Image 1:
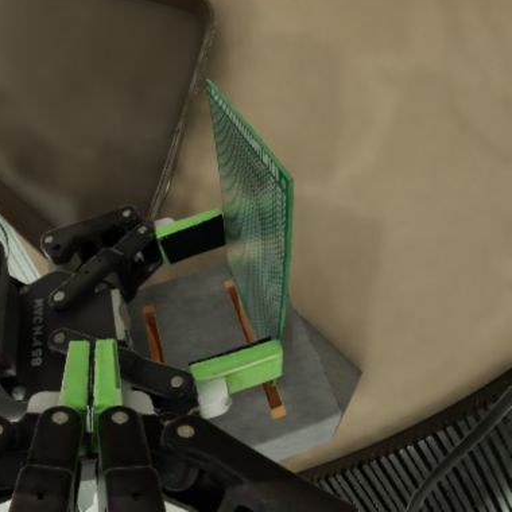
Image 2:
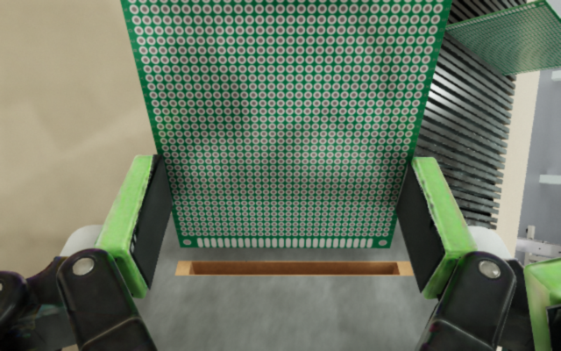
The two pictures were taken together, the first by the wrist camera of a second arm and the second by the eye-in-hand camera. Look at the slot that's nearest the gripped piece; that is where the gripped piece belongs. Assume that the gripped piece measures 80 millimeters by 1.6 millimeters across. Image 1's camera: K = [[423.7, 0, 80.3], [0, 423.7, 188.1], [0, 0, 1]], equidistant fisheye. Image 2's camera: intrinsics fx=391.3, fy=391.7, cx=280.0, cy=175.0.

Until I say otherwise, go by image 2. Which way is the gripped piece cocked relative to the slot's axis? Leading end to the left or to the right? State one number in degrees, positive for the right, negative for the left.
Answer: 0

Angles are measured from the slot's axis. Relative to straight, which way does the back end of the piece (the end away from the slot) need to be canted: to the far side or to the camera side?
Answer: Camera side

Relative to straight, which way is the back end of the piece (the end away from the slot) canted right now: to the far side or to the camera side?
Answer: Far side

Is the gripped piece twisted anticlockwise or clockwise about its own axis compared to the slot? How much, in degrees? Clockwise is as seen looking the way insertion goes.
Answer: 0°

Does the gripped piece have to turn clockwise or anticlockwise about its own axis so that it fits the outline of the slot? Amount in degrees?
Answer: 0°

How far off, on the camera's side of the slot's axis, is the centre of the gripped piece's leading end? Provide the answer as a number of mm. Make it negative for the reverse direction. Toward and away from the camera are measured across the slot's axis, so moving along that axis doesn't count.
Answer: -0.2
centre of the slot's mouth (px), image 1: (253, 341)
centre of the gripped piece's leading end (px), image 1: (250, 322)
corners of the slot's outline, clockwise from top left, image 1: (226, 288), (236, 284), (282, 405), (270, 409)
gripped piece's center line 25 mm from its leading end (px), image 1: (250, 293)
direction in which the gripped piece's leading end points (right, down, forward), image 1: [0.28, 0.79, 0.54]
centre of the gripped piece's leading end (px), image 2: (284, 246)
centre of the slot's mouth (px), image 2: (294, 268)
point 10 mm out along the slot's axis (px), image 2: (294, 253)
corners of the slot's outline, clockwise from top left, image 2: (191, 261), (396, 262), (400, 274), (188, 274)
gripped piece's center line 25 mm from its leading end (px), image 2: (285, 197)
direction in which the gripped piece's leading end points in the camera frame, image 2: [0.00, 0.79, 0.62]
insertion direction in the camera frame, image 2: [0.00, 0.74, 0.67]
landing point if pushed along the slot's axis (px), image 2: (284, 267)
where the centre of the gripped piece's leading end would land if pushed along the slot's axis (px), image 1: (251, 335)

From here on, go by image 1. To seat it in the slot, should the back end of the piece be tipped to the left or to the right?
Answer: left
